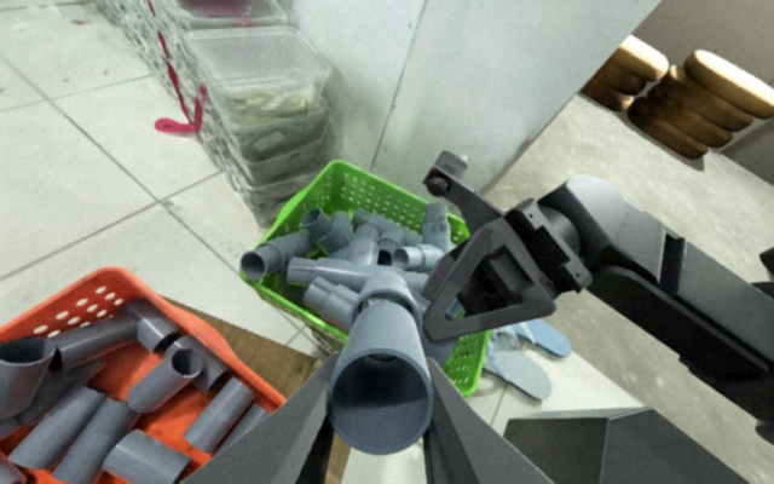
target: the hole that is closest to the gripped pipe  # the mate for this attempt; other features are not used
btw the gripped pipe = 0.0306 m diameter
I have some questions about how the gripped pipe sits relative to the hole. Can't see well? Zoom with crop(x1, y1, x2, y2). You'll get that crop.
crop(290, 280, 470, 460)
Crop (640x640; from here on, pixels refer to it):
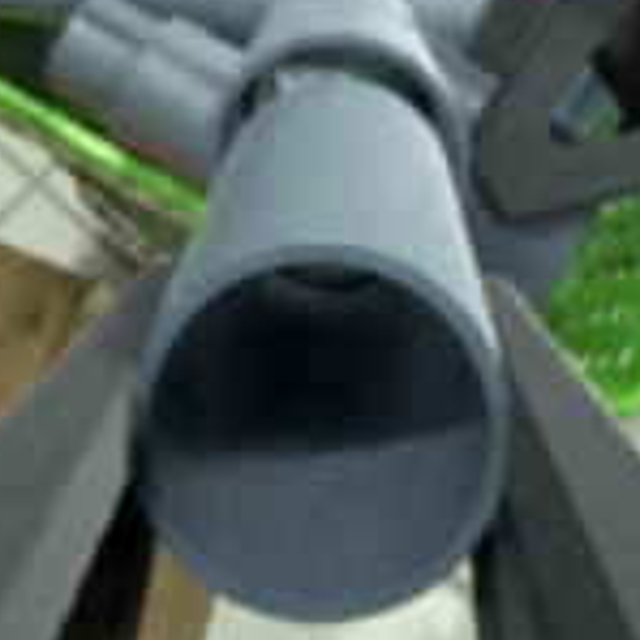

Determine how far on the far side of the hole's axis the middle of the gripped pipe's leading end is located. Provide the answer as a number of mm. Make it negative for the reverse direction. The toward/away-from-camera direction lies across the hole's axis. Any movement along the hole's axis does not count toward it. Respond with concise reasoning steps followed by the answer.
Leading end at (336, 191), hole at (336, 164)
Gap along the axis ≈ 7.1 mm
Pushed straight in, it lands at (336, 175)
Its miss has a component of 10.9 px away from the camera
Scale that way ≈ 7.09 px/mm
Offset = 10.9 / 7.09 = 1.5 mm
So: +1.5

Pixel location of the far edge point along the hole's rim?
(332, 282)

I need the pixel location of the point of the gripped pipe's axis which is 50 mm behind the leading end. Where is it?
(321, 389)

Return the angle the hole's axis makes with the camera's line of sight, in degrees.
16 degrees

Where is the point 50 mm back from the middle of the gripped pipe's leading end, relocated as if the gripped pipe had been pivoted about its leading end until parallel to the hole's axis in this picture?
(330, 377)
